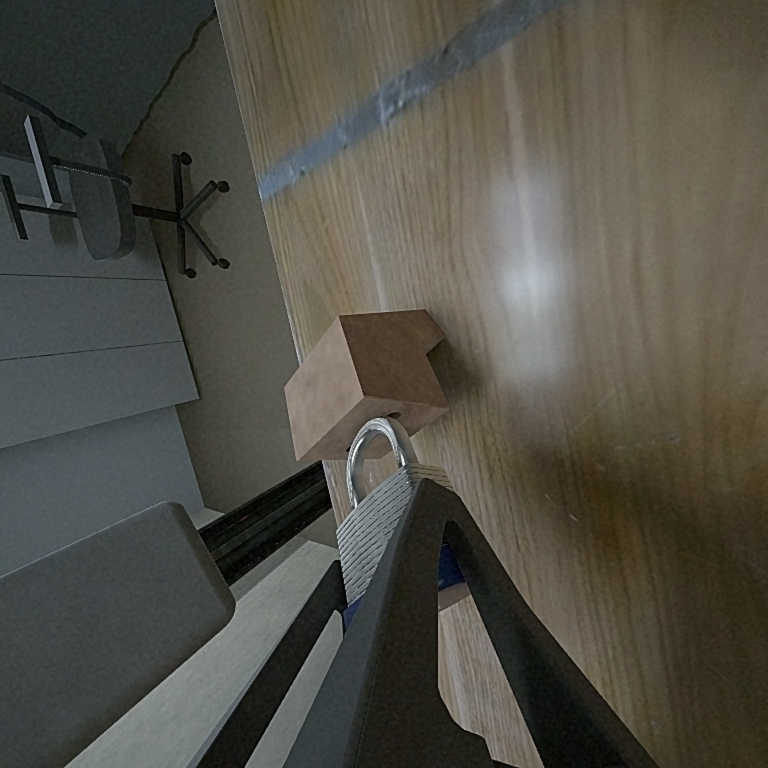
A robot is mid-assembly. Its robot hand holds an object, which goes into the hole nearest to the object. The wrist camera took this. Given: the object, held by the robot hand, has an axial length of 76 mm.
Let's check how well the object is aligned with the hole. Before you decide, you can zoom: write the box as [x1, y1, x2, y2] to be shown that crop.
[240, 380, 460, 600]
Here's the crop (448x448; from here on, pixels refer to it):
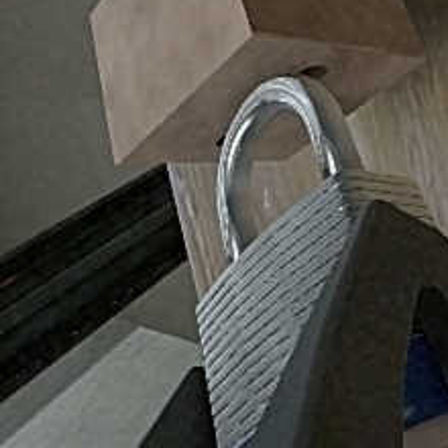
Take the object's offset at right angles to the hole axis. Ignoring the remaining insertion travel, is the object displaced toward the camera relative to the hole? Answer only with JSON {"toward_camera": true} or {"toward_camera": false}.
{"toward_camera": true}
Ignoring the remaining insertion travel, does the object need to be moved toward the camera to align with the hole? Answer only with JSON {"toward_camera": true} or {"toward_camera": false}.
{"toward_camera": false}
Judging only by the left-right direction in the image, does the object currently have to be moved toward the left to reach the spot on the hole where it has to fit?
No
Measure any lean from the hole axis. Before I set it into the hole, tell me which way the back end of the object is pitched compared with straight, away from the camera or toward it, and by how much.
Toward the camera by 13°
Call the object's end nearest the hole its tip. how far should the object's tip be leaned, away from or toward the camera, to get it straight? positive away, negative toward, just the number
-13°
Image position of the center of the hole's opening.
(268, 109)
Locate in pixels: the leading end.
(256, 95)
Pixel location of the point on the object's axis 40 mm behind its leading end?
(302, 258)
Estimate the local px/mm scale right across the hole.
4.0
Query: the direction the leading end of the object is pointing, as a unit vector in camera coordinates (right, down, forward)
[-0.26, -0.68, 0.68]
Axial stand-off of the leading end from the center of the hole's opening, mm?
2.1 mm
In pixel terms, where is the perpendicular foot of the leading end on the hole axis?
(270, 116)
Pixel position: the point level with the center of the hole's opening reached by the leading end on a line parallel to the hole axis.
(253, 87)
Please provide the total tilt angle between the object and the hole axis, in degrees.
13°
